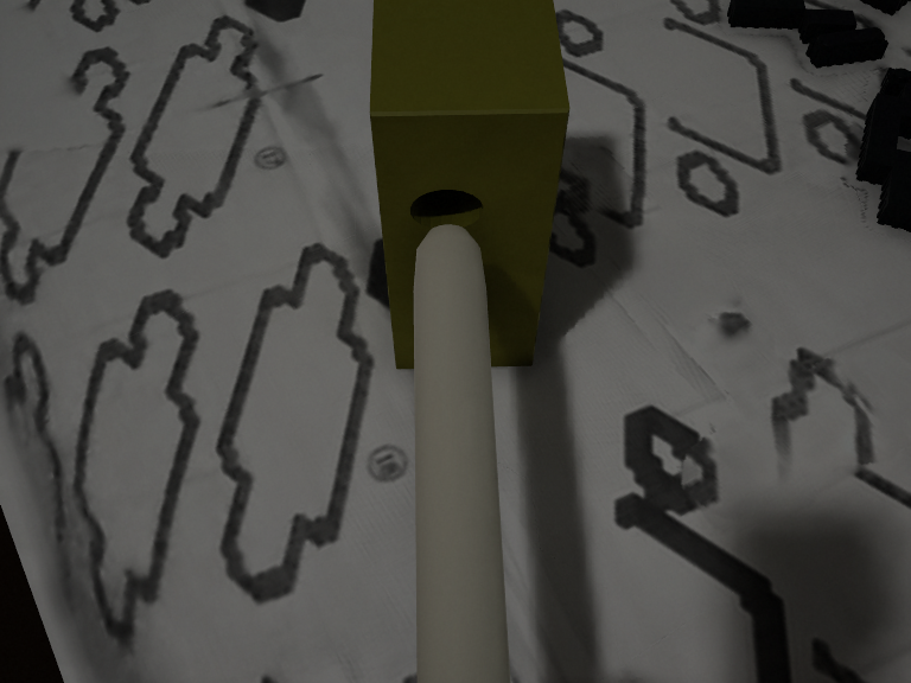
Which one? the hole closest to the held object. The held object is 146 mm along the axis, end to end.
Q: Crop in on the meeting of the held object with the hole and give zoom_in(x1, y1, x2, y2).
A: zoom_in(300, 70, 670, 440)
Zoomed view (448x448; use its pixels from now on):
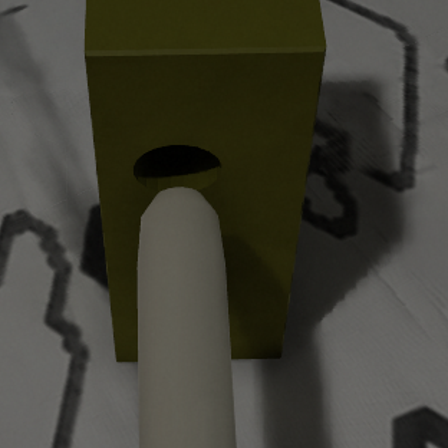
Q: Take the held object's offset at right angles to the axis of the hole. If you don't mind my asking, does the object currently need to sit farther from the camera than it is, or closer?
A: farther
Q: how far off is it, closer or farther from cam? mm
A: closer, 3.2 mm
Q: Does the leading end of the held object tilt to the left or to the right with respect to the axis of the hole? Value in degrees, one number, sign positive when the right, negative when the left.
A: 0
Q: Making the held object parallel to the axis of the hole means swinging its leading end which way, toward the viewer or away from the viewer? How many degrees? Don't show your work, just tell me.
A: Toward, 1 degree
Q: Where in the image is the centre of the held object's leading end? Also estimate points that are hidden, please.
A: [178, 198]
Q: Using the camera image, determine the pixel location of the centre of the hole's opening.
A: [177, 169]
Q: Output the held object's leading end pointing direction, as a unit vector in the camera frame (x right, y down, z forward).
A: [-0.03, -0.82, 0.57]
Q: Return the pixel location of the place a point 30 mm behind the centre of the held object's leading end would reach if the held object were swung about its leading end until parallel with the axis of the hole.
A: [184, 373]
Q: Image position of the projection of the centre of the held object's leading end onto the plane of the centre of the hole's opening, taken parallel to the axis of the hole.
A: [177, 155]
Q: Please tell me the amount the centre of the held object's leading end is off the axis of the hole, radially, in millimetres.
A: 3.2 mm
